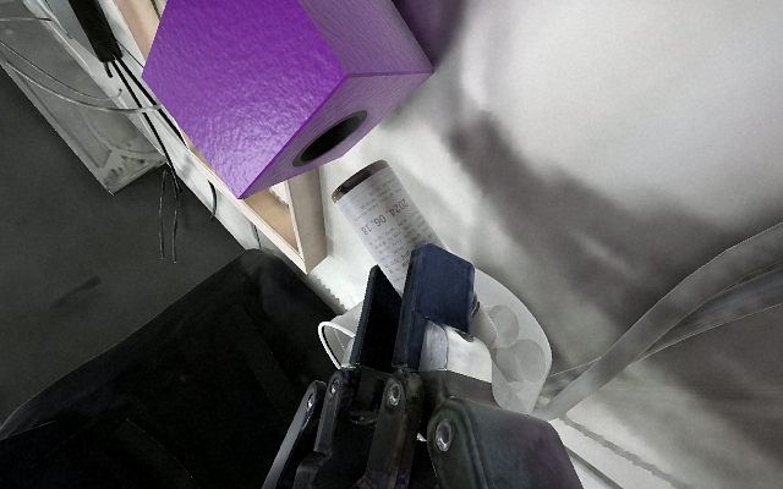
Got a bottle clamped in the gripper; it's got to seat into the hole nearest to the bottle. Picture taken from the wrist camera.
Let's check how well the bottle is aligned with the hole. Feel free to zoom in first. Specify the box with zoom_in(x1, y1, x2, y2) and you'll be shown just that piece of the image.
zoom_in(230, 80, 430, 280)
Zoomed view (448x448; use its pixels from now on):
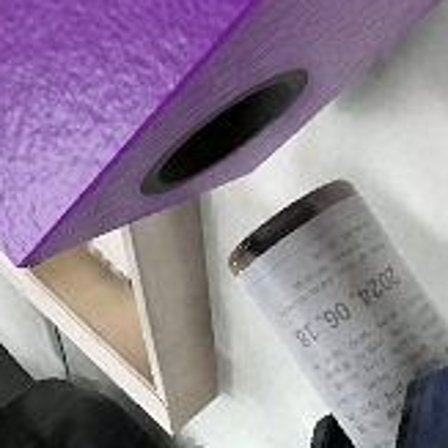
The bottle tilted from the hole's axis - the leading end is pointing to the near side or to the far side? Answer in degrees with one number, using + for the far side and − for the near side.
+3
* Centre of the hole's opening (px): (226, 135)
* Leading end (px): (285, 218)
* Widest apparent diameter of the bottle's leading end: 149 px
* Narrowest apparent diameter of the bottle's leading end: 19 px
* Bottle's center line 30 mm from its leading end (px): (392, 372)
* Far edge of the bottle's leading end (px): (290, 225)
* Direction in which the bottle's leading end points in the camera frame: [-0.57, -0.82, -0.10]
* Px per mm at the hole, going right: 6.6
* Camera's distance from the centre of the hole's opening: 11.6 cm
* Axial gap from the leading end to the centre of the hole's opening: 14.9 mm
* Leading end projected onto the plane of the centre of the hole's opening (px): (228, 138)
